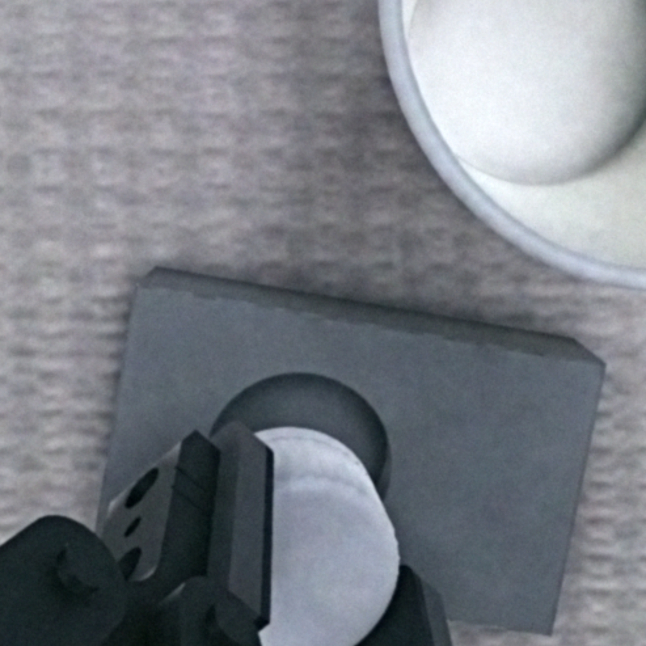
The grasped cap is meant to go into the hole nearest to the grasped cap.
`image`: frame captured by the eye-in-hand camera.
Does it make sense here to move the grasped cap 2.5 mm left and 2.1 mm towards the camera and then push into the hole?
Not yet. That move goes the wrong way. Tilt the grasped cap's back end 11 degrees left and 6 degrees towards the camera, pivoting on its leading end. Shift the grasped cap 2.5 mm right and 2.1 mm towards the camera. Then push it straight in.
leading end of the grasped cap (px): x=280, y=518
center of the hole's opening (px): x=297, y=465
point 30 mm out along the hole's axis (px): x=295, y=533
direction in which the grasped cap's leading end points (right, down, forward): [-0.22, -0.18, 0.96]
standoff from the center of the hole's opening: 19.4 mm
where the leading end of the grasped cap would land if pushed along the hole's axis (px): x=283, y=475
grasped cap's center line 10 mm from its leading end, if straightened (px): x=278, y=544
